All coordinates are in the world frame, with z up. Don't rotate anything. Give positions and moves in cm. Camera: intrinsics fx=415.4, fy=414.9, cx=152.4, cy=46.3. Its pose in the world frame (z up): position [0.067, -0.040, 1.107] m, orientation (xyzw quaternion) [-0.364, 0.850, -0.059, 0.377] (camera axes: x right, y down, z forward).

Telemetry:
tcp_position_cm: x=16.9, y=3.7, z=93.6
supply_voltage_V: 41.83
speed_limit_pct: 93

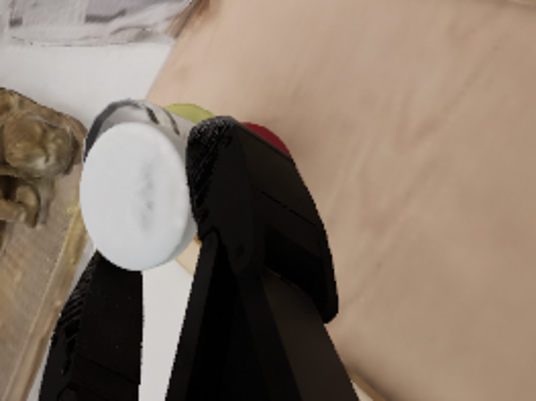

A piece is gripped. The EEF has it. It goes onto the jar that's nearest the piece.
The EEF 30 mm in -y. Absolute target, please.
x=16.9, y=0.7, z=93.6
